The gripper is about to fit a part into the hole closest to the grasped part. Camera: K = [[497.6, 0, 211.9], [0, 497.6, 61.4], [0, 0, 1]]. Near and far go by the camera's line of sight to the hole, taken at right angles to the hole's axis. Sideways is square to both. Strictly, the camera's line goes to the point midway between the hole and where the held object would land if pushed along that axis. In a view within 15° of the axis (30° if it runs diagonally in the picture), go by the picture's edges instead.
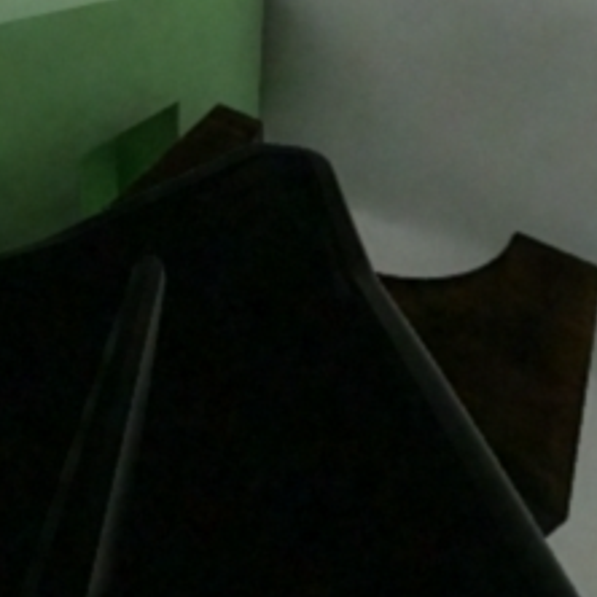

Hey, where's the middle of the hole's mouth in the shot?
x=137, y=193

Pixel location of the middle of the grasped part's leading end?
x=176, y=205

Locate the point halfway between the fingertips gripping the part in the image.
x=216, y=242

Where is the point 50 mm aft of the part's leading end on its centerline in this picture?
x=467, y=379

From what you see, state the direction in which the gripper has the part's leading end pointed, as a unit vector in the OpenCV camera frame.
[-0.80, -0.30, 0.52]

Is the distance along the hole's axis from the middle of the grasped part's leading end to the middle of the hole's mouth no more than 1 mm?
no

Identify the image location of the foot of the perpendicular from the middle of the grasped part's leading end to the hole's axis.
x=184, y=210

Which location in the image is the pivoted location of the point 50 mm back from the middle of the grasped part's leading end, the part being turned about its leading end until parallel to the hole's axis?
x=483, y=316

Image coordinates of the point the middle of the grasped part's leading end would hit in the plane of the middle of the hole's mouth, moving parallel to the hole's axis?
x=128, y=188

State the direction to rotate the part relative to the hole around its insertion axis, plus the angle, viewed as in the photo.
clockwise, 18°

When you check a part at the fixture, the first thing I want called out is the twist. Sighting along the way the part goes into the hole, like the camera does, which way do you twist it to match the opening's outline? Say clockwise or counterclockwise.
clockwise

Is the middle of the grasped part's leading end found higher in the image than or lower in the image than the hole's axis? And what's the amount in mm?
higher, 0.4 mm

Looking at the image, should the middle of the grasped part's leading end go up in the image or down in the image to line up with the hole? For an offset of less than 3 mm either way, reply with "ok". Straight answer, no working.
ok

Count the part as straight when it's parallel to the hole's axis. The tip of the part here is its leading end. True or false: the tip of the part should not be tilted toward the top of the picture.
True

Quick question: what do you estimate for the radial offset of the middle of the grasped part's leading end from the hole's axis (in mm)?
3.7 mm
